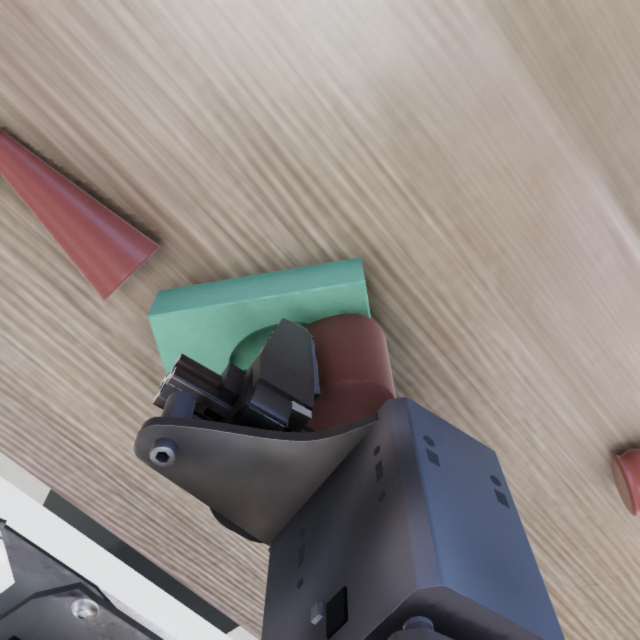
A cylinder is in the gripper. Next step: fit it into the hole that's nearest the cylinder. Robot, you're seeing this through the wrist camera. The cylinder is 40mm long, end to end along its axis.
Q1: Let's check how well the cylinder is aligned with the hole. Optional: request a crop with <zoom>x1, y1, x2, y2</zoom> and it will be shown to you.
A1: <zoom>150, 180, 490, 520</zoom>
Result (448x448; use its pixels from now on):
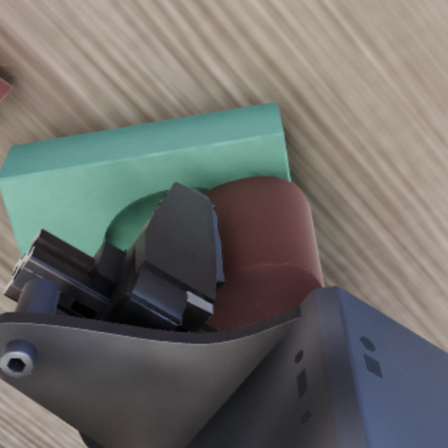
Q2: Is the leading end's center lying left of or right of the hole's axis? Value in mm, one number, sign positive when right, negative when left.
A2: 18
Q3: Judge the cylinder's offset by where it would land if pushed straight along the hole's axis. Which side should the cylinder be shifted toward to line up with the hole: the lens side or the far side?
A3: the far side
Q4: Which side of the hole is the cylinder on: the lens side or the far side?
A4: the lens side
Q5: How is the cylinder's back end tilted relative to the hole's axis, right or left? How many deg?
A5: 0.2 degrees left
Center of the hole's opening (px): (172, 257)
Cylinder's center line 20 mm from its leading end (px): (248, 287)
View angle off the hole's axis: 32.1 degrees
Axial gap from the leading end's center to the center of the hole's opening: 2 mm
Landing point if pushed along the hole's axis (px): (244, 239)
